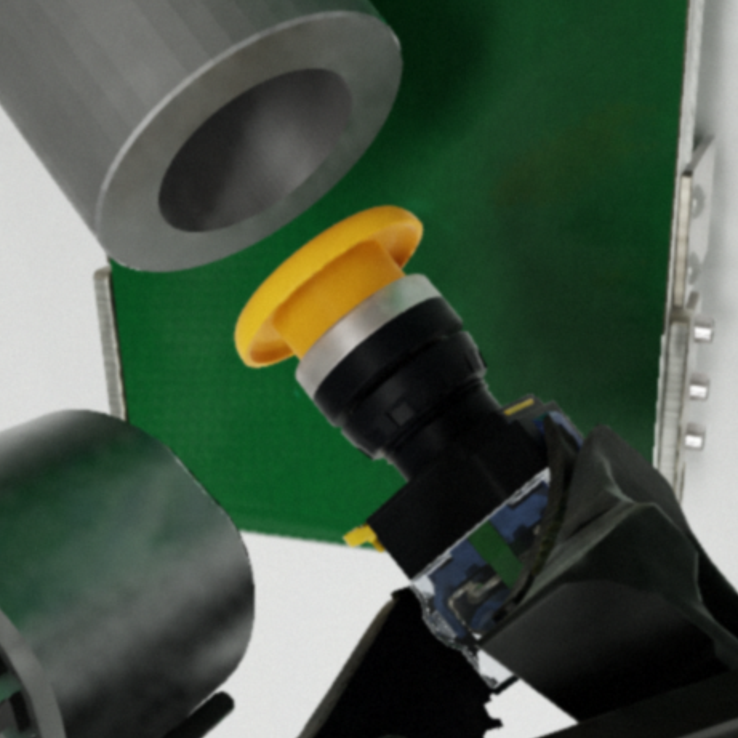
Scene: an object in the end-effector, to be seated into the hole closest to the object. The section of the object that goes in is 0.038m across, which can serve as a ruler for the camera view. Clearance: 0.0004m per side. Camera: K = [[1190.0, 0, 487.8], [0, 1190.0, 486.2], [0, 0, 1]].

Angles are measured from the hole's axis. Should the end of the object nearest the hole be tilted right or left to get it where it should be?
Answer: right

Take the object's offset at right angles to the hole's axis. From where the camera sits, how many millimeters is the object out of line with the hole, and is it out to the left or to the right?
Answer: 4.1 mm, to the left

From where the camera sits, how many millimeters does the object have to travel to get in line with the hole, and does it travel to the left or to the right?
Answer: 4.1 mm, to the right

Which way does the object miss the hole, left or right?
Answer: left

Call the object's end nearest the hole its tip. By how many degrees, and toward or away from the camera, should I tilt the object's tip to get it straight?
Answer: 4 degrees, away from the camera.

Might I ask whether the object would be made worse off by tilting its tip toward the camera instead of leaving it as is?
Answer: Yes

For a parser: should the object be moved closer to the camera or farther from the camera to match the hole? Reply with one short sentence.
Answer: It should be moved closer to the camera.

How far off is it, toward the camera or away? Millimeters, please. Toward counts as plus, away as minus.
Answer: -2.7 mm
